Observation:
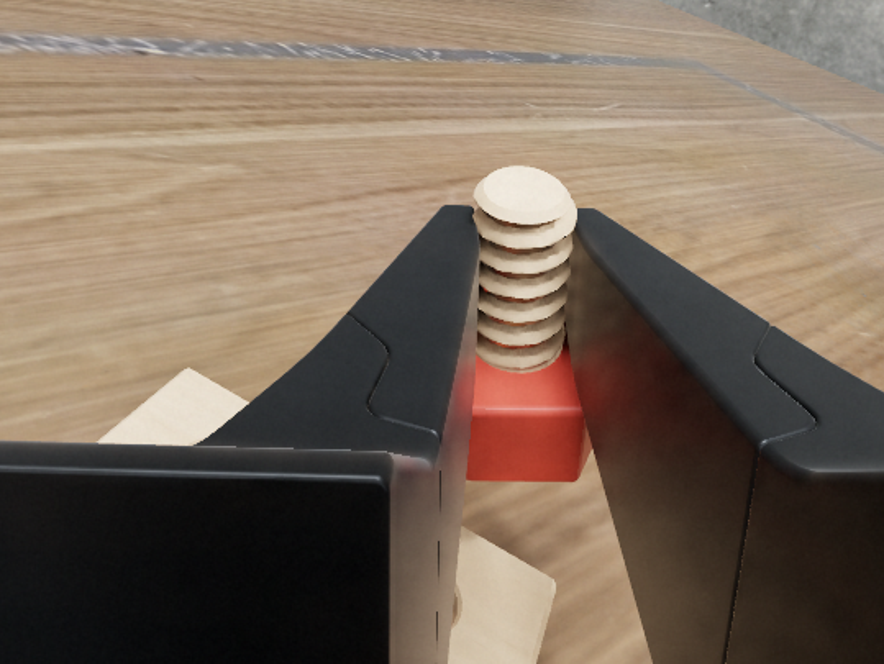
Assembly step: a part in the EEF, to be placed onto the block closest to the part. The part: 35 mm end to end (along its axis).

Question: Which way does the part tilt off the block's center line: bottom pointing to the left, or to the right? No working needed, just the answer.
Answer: Right
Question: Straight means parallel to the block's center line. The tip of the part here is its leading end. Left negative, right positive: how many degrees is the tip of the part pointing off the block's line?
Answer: 13°
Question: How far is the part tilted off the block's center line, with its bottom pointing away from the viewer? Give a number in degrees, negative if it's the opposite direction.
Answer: +12
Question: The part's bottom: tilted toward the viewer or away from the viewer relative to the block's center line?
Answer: Away
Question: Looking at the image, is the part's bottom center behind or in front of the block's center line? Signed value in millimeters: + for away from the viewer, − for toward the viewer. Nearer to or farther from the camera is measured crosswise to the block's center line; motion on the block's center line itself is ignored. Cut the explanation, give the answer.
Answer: +16.7
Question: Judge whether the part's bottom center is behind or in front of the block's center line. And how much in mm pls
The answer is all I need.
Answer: Behind, 16.7 mm
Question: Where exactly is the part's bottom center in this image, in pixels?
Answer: (510, 405)
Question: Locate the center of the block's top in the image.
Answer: (313, 527)
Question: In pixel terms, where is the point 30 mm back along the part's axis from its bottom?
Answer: (523, 222)
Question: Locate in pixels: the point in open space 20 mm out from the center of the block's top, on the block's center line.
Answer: (354, 396)
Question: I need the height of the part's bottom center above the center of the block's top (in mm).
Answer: 15.3 mm
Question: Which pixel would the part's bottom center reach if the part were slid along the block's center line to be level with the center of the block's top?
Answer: (477, 493)
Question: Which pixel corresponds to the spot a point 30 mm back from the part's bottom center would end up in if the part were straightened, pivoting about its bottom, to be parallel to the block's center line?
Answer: (581, 212)
